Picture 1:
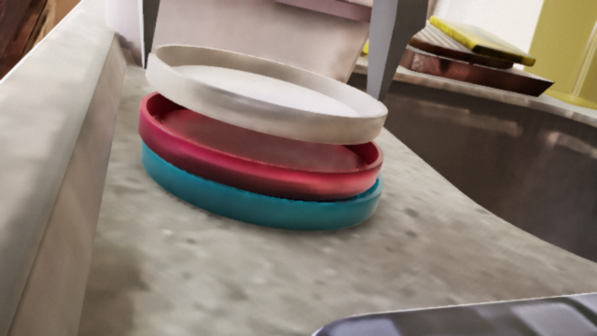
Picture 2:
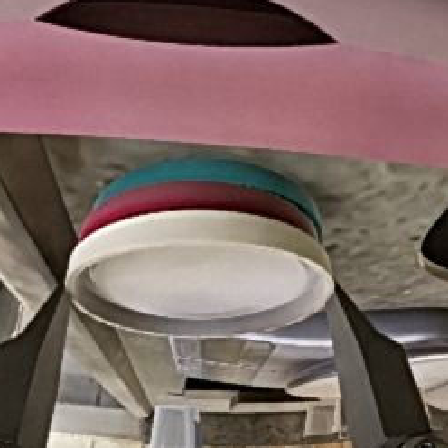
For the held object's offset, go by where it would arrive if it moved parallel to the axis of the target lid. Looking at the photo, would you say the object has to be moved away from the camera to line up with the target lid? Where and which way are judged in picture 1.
No
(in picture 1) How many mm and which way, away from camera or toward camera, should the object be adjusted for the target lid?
7.4 mm toward the camera.
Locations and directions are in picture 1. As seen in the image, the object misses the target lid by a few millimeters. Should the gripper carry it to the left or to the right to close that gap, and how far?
To the right, 1.7 mm
